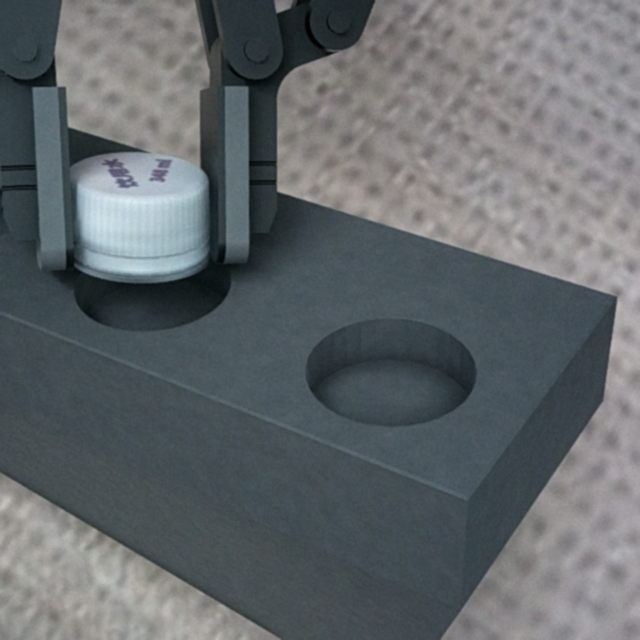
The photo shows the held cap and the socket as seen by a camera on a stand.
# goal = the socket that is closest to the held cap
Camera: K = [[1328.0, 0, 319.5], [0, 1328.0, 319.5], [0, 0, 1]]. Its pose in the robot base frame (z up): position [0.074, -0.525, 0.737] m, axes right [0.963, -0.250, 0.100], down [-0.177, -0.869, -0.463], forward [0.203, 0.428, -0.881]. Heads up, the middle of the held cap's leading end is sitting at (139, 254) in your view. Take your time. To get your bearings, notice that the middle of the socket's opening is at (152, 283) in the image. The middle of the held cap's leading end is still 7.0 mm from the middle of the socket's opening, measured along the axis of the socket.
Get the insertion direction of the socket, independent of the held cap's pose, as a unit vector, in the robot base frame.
[0.00, -0.44, -0.90]

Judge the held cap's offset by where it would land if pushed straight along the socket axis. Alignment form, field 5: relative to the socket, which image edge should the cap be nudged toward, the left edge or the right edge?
Right edge

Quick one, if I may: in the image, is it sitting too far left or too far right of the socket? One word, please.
left

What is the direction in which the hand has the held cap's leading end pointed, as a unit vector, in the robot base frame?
[-0.14, -0.58, -0.80]

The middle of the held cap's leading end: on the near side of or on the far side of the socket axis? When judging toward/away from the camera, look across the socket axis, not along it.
far side

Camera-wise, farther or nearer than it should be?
Farther

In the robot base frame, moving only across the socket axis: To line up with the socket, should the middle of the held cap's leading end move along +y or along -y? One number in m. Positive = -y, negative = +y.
0.0016

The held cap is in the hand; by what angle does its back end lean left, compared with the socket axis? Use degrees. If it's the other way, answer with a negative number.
-7

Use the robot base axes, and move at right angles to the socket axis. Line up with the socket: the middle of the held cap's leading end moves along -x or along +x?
+x

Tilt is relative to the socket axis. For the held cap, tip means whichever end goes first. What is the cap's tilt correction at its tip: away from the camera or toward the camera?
The tip needs 11° away from the camera.

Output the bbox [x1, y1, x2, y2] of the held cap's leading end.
[66, 228, 211, 283]

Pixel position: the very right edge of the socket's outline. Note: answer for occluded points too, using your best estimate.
(230, 274)

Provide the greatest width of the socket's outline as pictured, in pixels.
158 px

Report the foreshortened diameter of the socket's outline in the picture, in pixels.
89 px

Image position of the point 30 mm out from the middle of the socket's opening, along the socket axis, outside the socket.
(138, 165)

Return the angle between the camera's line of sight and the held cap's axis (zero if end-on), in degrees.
67 deg

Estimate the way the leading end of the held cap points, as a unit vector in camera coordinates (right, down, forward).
[-0.07, 0.90, 0.42]

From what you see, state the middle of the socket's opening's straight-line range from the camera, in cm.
29.6 cm

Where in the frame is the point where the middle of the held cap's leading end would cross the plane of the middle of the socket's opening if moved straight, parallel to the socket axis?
(142, 280)
